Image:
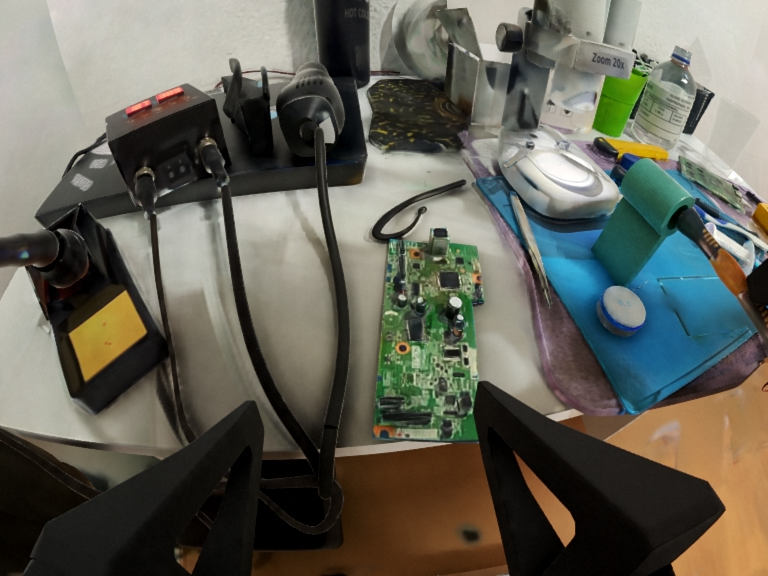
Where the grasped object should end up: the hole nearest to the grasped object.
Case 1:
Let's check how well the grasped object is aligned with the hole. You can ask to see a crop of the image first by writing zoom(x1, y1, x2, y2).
zoom(638, 160, 768, 290)
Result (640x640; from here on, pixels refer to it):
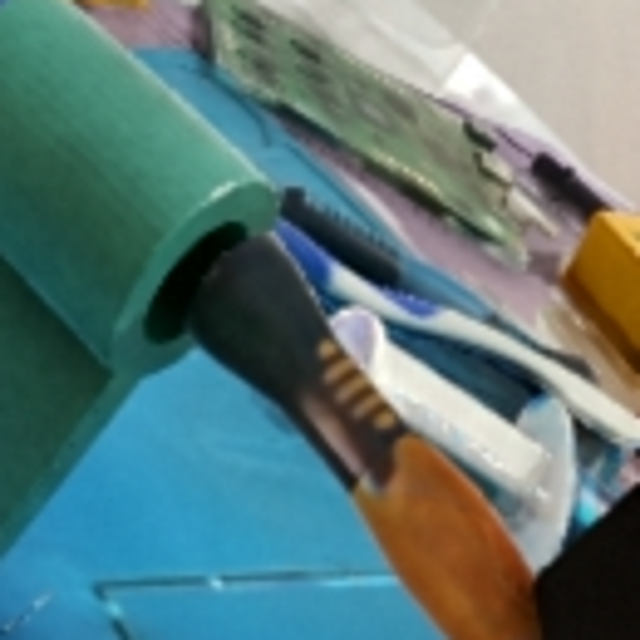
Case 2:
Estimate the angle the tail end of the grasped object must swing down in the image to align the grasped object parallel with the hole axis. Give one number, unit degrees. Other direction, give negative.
-2
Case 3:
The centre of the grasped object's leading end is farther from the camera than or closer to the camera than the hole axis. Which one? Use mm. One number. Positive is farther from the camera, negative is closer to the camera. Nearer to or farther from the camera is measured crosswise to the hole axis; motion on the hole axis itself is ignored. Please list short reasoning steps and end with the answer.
Leading end at (222, 276), hole at (197, 283)
Gap along the axis ≈ 2.7 mm
Pushed straight in, it lands at (209, 262)
Its miss has a component of 4.6 px closer to the camera
Scale that way ≈ 2.82 px/mm
Offset = 4.6 / 2.82 = 1.6 mm
So: -1.6
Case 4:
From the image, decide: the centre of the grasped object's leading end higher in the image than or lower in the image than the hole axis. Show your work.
Leading end at (222, 276), hole at (197, 283)
Gap along the axis ≈ 2.7 mm
Pushed straight in, it lands at (209, 262)
Its miss has a component of 23.9 px up in the image
Scale that way ≈ 7.24 px/mm
Offset = 23.9 / 7.24 = 3.3 mm
So: higher
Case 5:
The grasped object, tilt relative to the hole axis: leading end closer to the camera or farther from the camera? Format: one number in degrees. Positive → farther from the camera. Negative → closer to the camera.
-1
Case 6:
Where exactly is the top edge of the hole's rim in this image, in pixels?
(245, 225)
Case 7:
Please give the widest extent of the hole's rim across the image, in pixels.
152 px
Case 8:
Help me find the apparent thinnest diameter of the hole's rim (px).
58 px
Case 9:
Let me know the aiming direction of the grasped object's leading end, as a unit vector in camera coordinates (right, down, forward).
[-0.25, -0.76, 0.60]
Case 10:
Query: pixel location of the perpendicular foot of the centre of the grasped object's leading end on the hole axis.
(210, 297)
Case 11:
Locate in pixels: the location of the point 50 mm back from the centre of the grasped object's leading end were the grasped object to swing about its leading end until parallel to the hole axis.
(473, 562)
